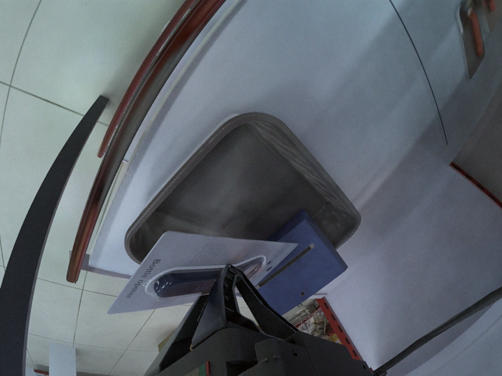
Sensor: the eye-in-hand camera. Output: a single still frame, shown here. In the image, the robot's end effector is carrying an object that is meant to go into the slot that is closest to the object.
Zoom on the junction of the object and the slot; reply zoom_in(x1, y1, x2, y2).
zoom_in(60, 66, 370, 376)
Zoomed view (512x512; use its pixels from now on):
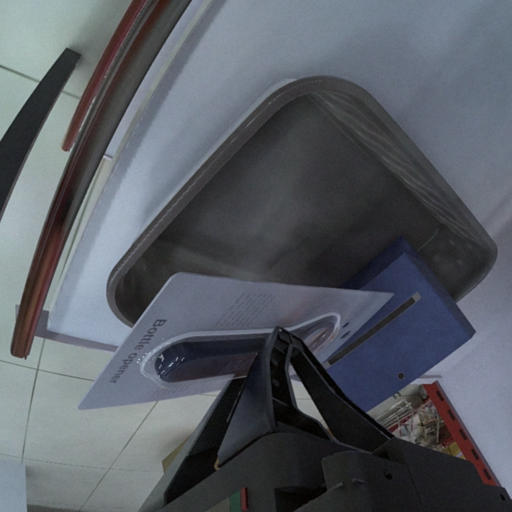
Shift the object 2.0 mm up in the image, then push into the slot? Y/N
No. That move goes the wrong way. Tilt the object's tail end 4° towards the camera, pivoting on its leading end. Twist it 5° clockwise, as seen from its tail end. Shift the object 2.0 mm down in the image. Then guide it straight in.
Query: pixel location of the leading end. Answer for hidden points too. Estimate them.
(353, 333)
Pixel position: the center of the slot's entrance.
(370, 333)
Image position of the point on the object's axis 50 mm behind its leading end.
(312, 339)
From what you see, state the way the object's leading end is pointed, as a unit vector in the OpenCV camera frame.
[0.49, 0.22, 0.84]
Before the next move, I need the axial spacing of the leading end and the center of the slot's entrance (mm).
32.0 mm
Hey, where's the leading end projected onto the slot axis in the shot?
(354, 336)
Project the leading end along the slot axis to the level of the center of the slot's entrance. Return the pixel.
(369, 330)
